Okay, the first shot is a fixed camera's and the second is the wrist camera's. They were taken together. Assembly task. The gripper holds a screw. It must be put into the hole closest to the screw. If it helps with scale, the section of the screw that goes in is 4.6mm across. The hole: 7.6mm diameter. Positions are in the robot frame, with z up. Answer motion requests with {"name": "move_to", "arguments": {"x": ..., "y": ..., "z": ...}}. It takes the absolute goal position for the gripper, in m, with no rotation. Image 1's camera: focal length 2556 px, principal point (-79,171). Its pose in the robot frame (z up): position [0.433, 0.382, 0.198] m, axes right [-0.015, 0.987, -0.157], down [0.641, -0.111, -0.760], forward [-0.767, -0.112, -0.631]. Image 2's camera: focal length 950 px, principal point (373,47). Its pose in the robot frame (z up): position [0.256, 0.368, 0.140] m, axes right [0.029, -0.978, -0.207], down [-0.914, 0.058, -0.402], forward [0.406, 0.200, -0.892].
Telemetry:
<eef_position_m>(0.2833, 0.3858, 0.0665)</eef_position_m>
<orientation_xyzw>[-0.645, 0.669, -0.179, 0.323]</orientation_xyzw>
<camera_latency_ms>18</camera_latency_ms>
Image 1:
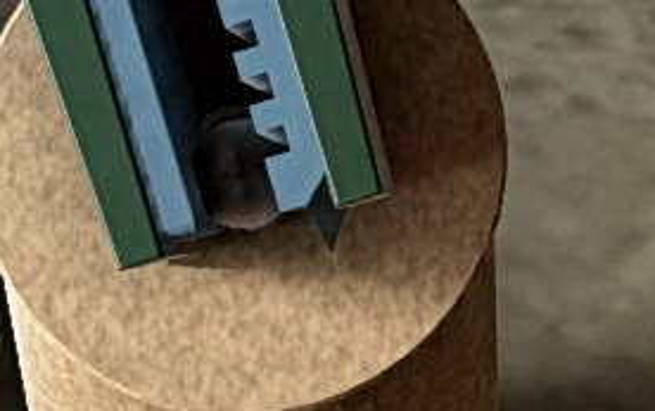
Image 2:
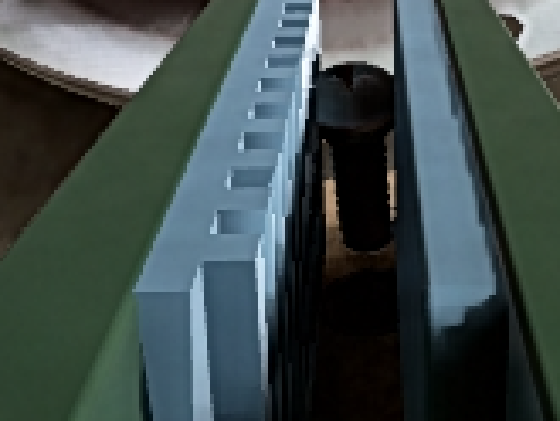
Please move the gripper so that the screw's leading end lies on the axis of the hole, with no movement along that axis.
{"name": "move_to", "arguments": {"x": 0.2799, "y": 0.3849, "z": 0.0697}}
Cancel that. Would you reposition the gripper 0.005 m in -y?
{"name": "move_to", "arguments": {"x": 0.2833, "y": 0.3808, "z": 0.0665}}
